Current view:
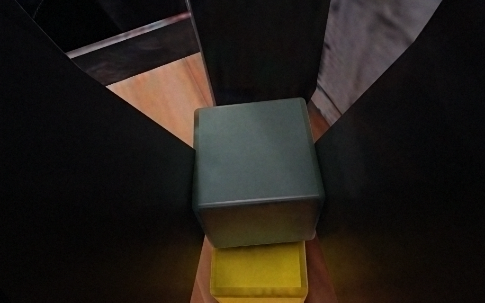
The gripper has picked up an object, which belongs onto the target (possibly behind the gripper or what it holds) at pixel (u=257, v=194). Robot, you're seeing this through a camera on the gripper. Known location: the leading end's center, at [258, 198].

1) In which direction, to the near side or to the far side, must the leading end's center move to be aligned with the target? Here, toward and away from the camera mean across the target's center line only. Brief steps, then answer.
Leading end at [258, 198], target at [257, 194]
Gap along the axis ≈ 2.0 mm
Pushed straight on, it lands at [258, 201]
Its miss has a component of 6.6 px to the near side
Scale that way ≈ 2.93 px/mm
Offset = 6.6 / 2.93 = 2.3 mm
So: Far side

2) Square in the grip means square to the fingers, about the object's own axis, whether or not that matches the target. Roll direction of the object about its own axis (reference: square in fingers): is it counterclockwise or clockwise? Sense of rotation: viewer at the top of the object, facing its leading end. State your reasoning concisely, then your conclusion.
Across its leading end, its midline runs from [210, 203] to [306, 194]
Square in the fingers, that would run from [210, 201] to [306, 196]
So it's rolled about 2° counterclockwise
So: Counterclockwise

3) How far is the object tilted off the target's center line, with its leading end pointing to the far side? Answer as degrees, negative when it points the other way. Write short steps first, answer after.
Leading end at [258, 198]
20 mm back along its center line: [254, 166]
If it were straight, that would be at [254, 169]
The difference has a component of 2.8 px to the far side
At about 3.37 px/mm, that's 2.8 / 3.37 = 0.8 mm
Its top leans asin(0.8 / 20) = 2° that way, so its leading end points to the near side
So: -2

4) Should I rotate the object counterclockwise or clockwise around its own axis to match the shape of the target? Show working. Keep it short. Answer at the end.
Across its leading end, its midline runs from [210, 203] to [306, 194]
Matched to the target, that would run from [210, 199] to [307, 197]
So it's rolled about 5° counterclockwise
So: Clockwise
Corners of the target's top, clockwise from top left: [219, 119], [295, 116], [308, 295], [208, 294]
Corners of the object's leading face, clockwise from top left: [210, 163], [299, 154], [315, 240], [211, 250]
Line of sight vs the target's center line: 23°
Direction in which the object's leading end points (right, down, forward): [0.09, 0.54, 0.84]
